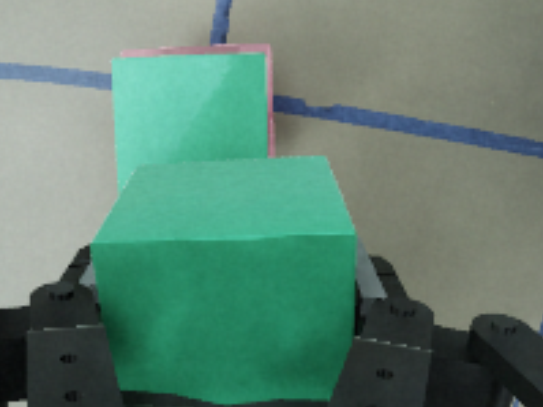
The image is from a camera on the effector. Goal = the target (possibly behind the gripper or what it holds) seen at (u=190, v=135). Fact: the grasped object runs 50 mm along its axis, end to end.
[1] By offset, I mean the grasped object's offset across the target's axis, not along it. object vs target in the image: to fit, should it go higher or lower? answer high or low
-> high

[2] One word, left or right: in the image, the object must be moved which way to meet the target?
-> left

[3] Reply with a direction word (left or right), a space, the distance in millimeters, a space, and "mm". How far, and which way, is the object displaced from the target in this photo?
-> right 15.0 mm

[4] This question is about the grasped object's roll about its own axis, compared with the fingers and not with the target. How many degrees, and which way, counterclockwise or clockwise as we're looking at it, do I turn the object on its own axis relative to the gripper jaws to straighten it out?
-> 6 degrees clockwise

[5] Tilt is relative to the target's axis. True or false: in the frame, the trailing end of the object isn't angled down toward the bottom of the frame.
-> False

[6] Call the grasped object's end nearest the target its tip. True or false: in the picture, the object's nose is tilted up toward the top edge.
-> True

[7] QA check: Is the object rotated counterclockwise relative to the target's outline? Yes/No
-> Yes

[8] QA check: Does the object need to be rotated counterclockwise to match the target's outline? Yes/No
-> No
